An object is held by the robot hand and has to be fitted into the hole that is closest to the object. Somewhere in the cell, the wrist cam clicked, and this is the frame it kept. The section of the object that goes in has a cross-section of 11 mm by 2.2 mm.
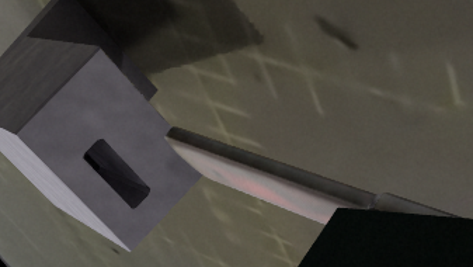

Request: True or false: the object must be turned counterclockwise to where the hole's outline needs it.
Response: False
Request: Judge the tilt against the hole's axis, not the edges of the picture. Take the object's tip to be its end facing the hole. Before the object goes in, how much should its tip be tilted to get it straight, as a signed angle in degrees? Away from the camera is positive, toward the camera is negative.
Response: +9°
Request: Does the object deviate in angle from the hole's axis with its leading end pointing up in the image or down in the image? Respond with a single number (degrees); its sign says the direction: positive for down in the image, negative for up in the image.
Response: -1
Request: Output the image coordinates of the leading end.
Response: (182, 148)
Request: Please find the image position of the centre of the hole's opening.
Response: (117, 173)
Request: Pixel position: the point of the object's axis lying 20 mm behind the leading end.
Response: (258, 177)
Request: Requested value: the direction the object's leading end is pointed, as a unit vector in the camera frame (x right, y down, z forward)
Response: [-0.53, -0.23, 0.82]
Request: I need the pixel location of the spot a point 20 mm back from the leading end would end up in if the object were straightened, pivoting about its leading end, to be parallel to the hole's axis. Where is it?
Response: (240, 168)
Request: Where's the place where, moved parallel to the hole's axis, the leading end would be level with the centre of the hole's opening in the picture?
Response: (131, 132)
